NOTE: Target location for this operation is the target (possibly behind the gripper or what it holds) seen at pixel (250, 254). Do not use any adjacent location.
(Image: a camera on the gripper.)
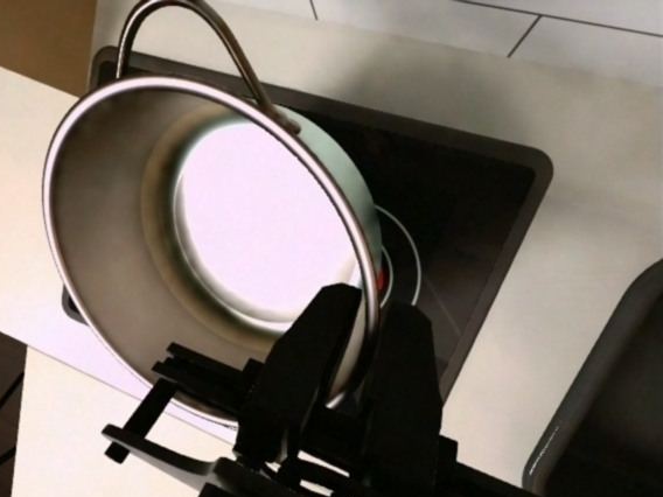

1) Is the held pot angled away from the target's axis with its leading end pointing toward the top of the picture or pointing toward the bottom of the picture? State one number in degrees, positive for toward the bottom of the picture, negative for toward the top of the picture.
-14.7

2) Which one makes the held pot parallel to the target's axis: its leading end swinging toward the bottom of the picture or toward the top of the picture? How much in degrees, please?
Down, 14.7 deg

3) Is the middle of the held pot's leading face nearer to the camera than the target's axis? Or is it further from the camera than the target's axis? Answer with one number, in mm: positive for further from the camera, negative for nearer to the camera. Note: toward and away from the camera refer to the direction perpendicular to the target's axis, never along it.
-28.7

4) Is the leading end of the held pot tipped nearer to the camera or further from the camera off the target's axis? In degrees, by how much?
Nearer, 11.2 deg

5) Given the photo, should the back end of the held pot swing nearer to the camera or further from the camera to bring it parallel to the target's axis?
Nearer

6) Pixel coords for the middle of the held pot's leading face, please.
(259, 238)

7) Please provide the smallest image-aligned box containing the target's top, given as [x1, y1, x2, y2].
[66, 57, 539, 458]

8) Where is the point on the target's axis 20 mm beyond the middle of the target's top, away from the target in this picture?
(237, 257)

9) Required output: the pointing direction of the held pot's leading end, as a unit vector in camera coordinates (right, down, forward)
[0.37, -0.44, 0.82]

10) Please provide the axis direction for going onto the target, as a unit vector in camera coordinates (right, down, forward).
[0.26, -0.17, 0.95]

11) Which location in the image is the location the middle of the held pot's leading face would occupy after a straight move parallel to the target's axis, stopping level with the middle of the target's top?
(290, 233)

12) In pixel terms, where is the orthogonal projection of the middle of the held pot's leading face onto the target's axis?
(207, 265)

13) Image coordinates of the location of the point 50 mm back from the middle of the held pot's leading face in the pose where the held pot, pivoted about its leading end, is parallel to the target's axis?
(202, 246)
